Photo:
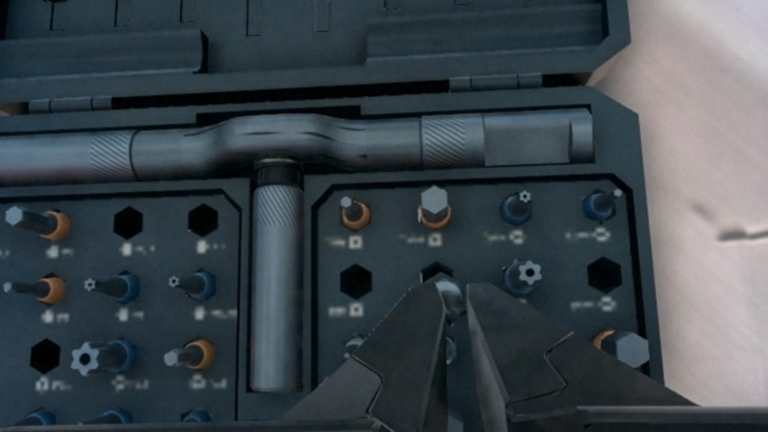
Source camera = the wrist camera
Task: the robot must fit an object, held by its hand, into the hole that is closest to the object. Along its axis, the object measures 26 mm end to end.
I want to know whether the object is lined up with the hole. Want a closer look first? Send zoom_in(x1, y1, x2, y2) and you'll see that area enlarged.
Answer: zoom_in(380, 240, 510, 370)
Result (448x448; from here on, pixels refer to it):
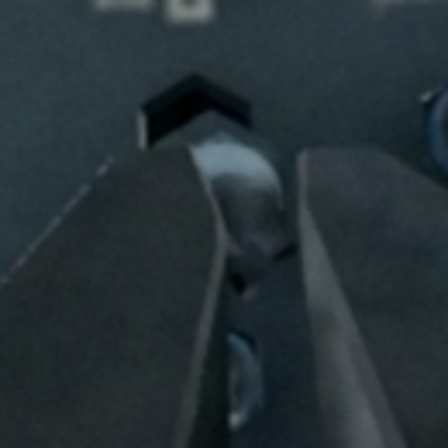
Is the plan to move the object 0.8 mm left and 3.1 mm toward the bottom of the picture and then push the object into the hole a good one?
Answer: No. That move goes the wrong way. Tilt the object's tail end 3° left and 12° toward the top of the picture, pivoting on its leading end. Shift the object 0.8 mm left and 3.1 mm toward the top of the picture. Then guide it straight in.
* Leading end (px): (211, 172)
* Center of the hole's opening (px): (197, 135)
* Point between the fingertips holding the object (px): (235, 271)
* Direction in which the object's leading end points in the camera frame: [0.02, -0.04, 1.00]
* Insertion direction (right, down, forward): [0.09, 0.17, 0.98]
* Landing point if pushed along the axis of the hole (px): (210, 184)
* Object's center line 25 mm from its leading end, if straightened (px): (214, 143)
